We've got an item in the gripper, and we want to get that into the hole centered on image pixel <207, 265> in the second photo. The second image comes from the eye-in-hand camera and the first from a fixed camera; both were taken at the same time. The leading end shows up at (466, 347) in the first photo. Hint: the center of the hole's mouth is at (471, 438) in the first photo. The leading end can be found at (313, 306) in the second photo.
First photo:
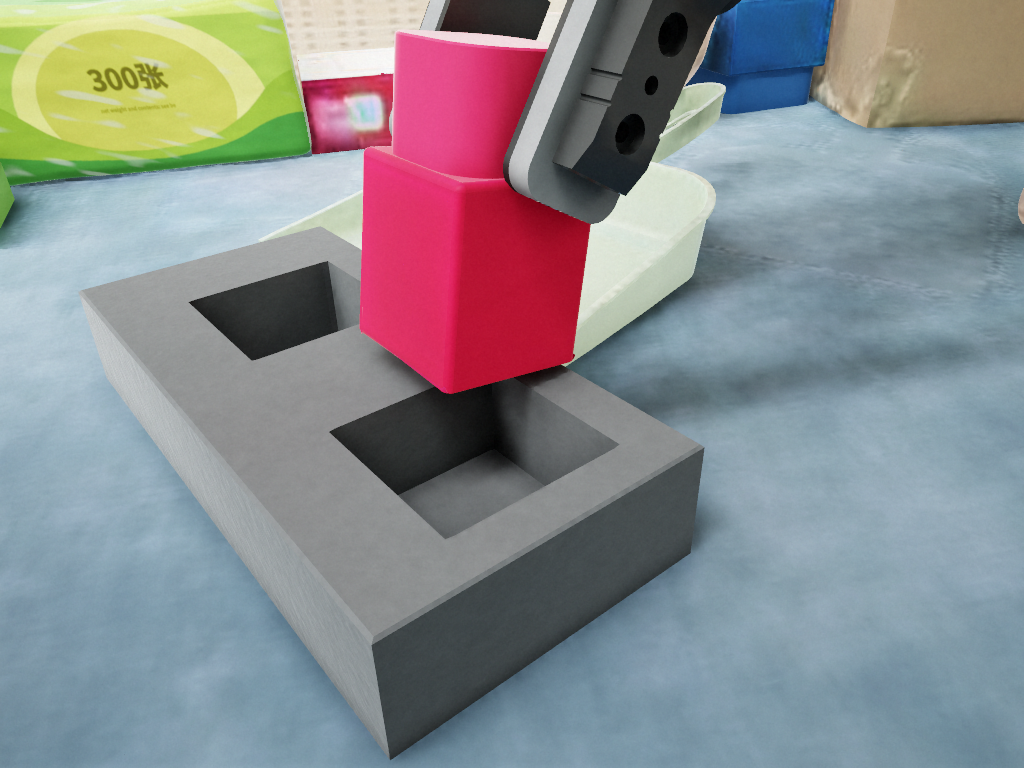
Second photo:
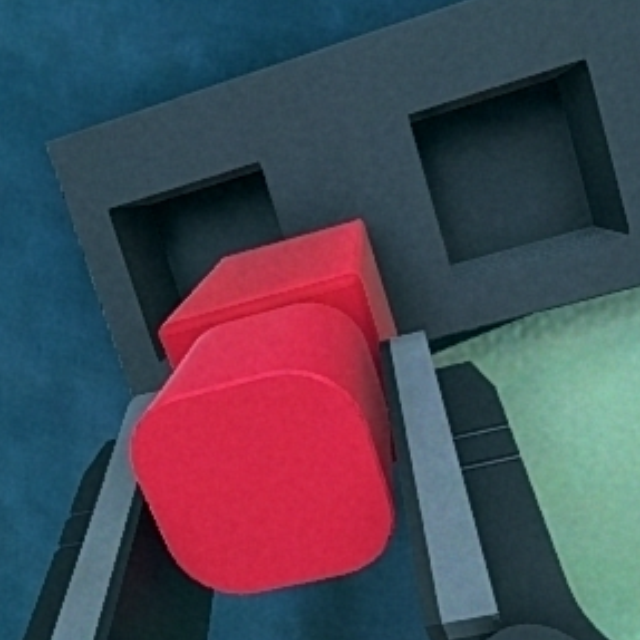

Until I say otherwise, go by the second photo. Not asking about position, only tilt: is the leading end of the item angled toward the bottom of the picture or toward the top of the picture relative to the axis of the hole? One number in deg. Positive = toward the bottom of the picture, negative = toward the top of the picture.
-8.0

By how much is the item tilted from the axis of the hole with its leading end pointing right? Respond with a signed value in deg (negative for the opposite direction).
-2.9

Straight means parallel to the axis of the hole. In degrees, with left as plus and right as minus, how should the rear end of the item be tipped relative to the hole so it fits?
+2.9°

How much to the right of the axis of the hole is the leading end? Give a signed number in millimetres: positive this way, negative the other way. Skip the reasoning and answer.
+25

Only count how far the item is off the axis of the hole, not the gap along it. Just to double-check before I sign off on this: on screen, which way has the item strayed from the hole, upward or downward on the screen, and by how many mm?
Downward, 8 mm

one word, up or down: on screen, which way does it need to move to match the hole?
up
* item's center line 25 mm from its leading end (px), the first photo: (475, 226)
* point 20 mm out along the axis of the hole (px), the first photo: (466, 339)
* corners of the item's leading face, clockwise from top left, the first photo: (358, 333), (481, 309), (575, 361), (446, 395)
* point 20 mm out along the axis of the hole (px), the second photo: (171, 281)
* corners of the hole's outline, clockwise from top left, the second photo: (107, 209), (260, 161), (309, 321), (158, 362)
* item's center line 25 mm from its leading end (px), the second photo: (298, 359)
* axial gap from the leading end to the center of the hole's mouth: 4 mm
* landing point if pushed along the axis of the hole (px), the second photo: (315, 301)
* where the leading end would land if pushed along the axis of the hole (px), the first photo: (467, 364)

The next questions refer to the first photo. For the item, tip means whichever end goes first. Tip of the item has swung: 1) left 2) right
1

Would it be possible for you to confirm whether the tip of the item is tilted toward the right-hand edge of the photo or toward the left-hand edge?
It is tilted toward the left-hand edge.
